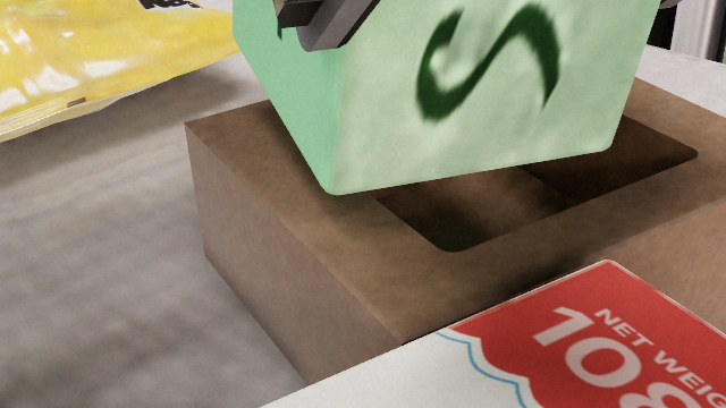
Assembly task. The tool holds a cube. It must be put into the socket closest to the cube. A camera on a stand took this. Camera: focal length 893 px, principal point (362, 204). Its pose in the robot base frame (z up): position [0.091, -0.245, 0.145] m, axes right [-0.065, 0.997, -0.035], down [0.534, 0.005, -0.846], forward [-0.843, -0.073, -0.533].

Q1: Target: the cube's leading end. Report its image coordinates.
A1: (411, 92)

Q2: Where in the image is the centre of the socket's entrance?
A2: (482, 138)

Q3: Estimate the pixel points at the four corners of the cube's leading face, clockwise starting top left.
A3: (231, 37), (477, 12), (612, 153), (319, 203)

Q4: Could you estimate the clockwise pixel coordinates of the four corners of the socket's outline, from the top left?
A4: (280, 123), (509, 56), (704, 154), (442, 259)

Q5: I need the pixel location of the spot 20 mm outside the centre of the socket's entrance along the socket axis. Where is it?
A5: (485, 60)

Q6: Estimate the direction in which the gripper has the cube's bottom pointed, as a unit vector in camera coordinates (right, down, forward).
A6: [-0.10, 0.77, 0.63]

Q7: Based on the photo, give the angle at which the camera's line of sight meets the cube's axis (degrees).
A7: 58

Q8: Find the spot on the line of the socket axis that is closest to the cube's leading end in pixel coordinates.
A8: (483, 106)

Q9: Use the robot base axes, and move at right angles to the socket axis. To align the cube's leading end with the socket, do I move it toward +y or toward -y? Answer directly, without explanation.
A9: +y

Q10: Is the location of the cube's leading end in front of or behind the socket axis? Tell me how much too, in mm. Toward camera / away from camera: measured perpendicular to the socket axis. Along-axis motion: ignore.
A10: 7.3 mm behind

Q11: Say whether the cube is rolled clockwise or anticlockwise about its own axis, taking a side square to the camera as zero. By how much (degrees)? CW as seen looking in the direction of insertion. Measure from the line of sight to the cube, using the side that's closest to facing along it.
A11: 29° anticlockwise

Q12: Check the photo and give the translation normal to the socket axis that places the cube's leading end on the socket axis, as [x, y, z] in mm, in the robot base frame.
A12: [7.7, 17.0, 0.0]

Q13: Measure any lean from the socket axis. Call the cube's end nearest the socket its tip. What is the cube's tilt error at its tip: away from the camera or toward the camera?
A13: The tip is off by 7° away from the camera.

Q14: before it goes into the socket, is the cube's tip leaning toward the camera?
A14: no

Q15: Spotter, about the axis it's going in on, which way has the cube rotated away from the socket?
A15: Clockwise

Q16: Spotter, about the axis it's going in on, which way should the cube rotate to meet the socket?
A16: Counterclockwise

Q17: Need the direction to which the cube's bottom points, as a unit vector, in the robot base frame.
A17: [-0.12, -0.14, -0.98]

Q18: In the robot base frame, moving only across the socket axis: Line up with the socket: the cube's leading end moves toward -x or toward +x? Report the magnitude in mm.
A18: 7.7 mm +x

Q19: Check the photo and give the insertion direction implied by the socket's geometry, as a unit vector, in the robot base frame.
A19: [0.00, 0.00, -1.00]

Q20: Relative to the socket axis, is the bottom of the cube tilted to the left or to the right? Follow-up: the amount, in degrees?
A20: 8° left

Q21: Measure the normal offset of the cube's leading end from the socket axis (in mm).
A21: 18.6
